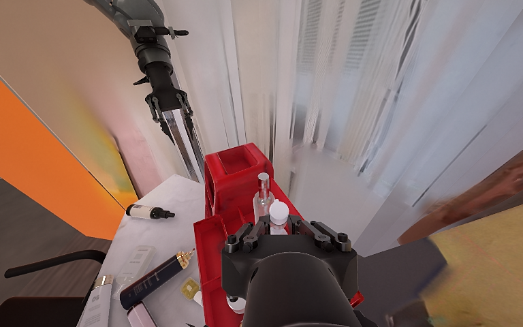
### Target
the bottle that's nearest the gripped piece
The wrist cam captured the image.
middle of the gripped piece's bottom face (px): (278, 221)
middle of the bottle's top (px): (277, 228)
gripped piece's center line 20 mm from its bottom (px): (278, 216)
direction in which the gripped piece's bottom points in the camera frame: [0.06, 0.59, 0.80]

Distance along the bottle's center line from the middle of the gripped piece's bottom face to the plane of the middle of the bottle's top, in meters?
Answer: Hard to tell from this far: roughly 0.0030 to 0.0310 m. A closer look would settle it.
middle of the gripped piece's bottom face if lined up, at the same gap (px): (277, 219)
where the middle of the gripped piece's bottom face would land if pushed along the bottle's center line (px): (277, 229)

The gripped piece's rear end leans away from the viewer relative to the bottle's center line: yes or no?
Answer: no

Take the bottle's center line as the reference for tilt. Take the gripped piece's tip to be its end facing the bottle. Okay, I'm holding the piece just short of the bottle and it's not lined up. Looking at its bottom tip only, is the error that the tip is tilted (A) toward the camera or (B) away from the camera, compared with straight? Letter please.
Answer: B
